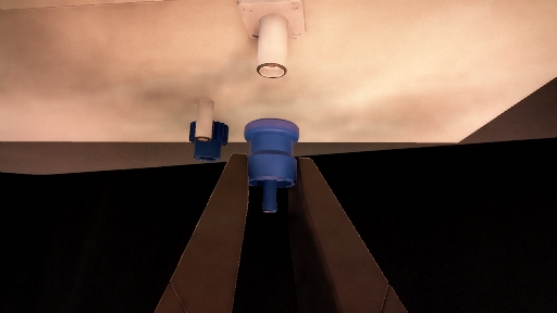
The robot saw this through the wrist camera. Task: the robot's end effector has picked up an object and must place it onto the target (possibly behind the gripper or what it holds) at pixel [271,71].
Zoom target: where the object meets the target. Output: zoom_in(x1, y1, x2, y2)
zoom_in(180, 40, 390, 250)
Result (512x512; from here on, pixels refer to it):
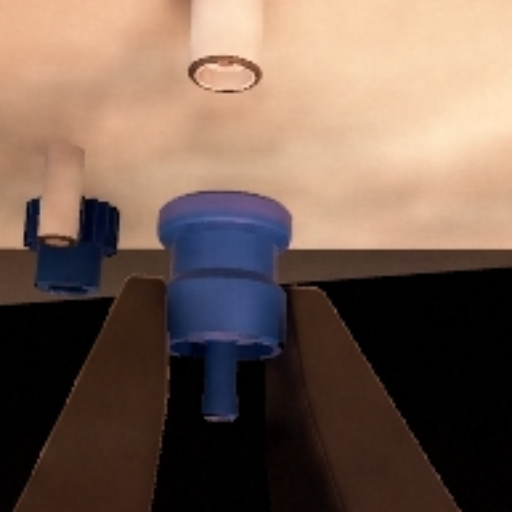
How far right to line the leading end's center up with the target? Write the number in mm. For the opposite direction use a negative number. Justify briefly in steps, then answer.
Leading end at (225, 214), target at (224, 77)
Gap along the axis ≈ 16.7 mm
Pushed straight on, it lands at (231, 70)
Its miss has a component of 6.3 px right
Scale that way ≈ 8.89 px/mm
Offset = 6.3 / 8.89 = 0.7 mm
Final answer: -0.7
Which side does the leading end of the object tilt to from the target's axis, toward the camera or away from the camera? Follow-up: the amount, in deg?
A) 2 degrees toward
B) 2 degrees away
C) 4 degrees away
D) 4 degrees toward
C
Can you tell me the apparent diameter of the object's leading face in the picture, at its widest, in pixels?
134
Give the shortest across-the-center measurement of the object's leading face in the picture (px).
47
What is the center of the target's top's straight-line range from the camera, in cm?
9.7 cm
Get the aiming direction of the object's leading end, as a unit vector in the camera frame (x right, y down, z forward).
[0.02, -0.96, 0.27]
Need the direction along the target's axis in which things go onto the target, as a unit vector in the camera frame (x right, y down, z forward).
[0.04, -0.98, 0.21]
